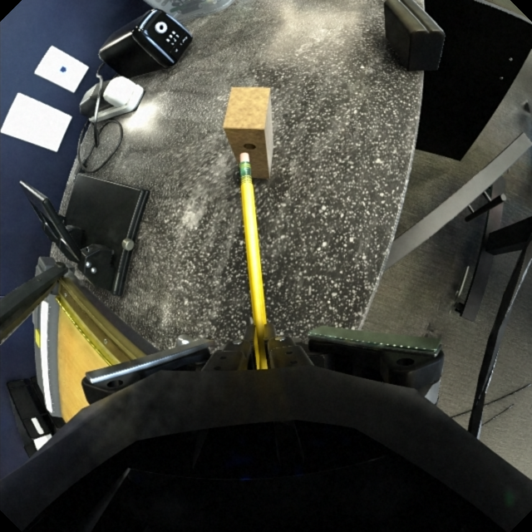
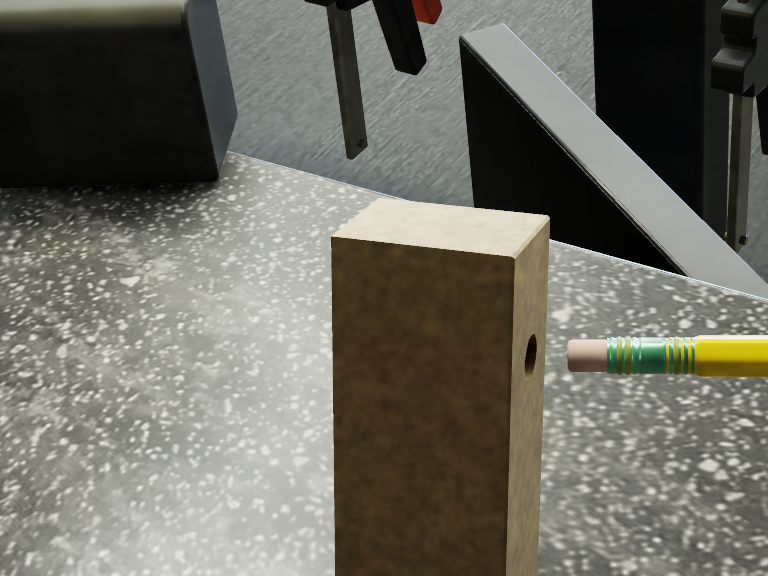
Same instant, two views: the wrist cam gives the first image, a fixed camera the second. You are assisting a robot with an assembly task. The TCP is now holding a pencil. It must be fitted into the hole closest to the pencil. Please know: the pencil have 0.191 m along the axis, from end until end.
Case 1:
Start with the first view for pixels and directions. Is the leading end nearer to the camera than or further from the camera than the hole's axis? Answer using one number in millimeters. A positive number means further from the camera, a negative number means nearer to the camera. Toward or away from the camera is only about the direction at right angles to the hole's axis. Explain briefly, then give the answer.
The first view: leading end at (244, 154), hole at (249, 146)
The second view: leading end at (567, 355), hole at (530, 357)
Let g be the gap along the axis, d the offset away from the first view's camera, and s the offset to the right in the first view
s ≈ -3.0 mm
In the first view it looks 6.2 mm out along the axis: 0.89 g + 0.46 d = 6.2
In the second view it looks -1.1 mm across the axis (down is positive): 0.98 d - 0.21 s = -1.1
Solving: g = 7.9 mm, d = -1.8 mm
Answer: -1.8
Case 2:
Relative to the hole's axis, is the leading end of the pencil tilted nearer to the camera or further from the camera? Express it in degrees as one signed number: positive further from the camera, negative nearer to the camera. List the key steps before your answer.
If it were straight, the pencil would be seen about 65° from end-on
It's seen about 60° from end-on
Its back end leans 65 - 60 = 5° nearer to the camera, so its leading end points further from the camera
Answer: 5
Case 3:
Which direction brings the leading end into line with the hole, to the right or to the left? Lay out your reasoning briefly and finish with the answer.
Leading end at (244, 154), hole at (249, 146)
Gap along the axis ≈ 7.9 mm
Pushed straight in, it lands at (245, 144)
Its miss has a component of 4.3 px to the left
Scale that way ≈ 1.4 px/mm
Offset = 4.3 / 1.4 = 3.1 mm
Answer: Right
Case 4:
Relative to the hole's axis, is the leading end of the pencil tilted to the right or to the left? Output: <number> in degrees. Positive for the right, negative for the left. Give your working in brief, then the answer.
Leading end at (244, 154)
50 mm back along its center line: (250, 222)
If it were straight, that would be at (234, 223)
The difference has a component of 15.0 px to the right
At about 1.54 px/mm, that's 15.0 / 1.54 = 9.7 mm
Its back end leans asin(9.7 / 50) = 11° that way, so its leading end points to the left
Answer: -11
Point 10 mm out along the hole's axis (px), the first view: (247, 158)
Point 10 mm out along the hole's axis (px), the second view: (581, 363)
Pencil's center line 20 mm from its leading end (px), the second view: (673, 355)
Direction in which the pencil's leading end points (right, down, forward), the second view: [-0.99, 0.01, 0.14]
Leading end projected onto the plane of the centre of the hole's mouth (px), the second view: (527, 350)
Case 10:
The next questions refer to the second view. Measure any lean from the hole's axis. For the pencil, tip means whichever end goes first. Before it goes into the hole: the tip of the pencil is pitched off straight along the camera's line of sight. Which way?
Toward the lens
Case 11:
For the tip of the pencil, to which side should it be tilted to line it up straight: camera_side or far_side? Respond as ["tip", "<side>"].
["tip", "far_side"]
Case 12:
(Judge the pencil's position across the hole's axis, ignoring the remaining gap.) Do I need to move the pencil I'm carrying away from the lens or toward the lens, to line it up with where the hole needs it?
I need to move it away from the lens.
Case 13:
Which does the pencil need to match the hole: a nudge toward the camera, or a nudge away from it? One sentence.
It needs a nudge away from the camera.
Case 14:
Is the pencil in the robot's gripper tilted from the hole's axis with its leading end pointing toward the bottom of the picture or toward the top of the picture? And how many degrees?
7° down
